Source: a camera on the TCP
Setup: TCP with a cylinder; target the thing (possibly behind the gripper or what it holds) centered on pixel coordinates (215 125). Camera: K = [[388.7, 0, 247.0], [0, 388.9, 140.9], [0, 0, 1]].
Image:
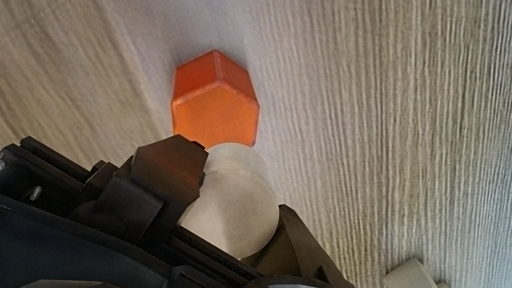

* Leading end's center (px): (230, 180)
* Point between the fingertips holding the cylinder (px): (224, 204)
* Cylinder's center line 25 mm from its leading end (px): (231, 209)
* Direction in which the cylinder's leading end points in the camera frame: [-0.05, -0.24, 0.97]
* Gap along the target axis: 36 mm
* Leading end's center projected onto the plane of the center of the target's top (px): (223, 130)
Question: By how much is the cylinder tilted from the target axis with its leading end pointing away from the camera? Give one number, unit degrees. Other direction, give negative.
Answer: +18.0
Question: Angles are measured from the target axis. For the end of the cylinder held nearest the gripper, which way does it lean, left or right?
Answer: left
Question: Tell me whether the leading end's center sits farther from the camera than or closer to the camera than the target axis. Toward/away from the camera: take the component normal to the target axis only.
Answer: Farther
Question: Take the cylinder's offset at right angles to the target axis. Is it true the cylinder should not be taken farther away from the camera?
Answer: Yes
